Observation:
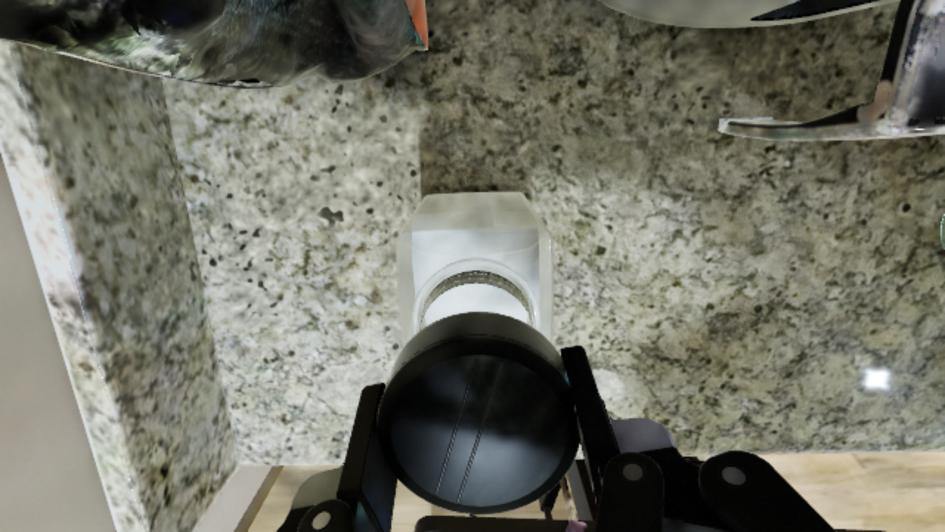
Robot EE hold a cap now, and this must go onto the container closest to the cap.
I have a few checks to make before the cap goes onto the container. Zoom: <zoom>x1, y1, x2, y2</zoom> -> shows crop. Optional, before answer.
<zoom>320, 232, 620, 532</zoom>
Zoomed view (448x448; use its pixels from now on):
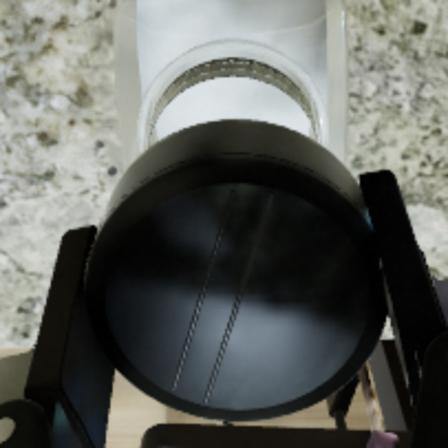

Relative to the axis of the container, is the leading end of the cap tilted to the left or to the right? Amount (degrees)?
Right, 1 degree

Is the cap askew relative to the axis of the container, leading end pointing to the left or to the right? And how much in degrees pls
Right, 1 degree

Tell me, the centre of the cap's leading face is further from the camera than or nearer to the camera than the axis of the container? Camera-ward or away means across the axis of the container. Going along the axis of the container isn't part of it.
Nearer

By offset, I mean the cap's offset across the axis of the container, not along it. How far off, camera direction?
3 mm too close to the camera.

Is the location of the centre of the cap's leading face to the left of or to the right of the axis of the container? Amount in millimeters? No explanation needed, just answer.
Right, 1 mm

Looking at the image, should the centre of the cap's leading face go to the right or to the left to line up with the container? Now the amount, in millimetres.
Left, 1 mm
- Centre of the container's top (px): (233, 157)
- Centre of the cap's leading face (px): (237, 242)
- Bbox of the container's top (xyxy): [142, 72, 323, 236]
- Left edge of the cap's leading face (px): (103, 242)
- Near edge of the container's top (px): (231, 70)
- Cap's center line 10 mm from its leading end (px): (237, 271)
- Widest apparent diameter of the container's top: 182 px
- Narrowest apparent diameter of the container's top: 165 px
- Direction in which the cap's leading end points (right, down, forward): [0.02, -0.29, 0.96]
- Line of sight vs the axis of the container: 25 degrees
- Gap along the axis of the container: 47 mm
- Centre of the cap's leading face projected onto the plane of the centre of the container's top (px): (235, 145)
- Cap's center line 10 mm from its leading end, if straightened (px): (238, 271)
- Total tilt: 1 degree
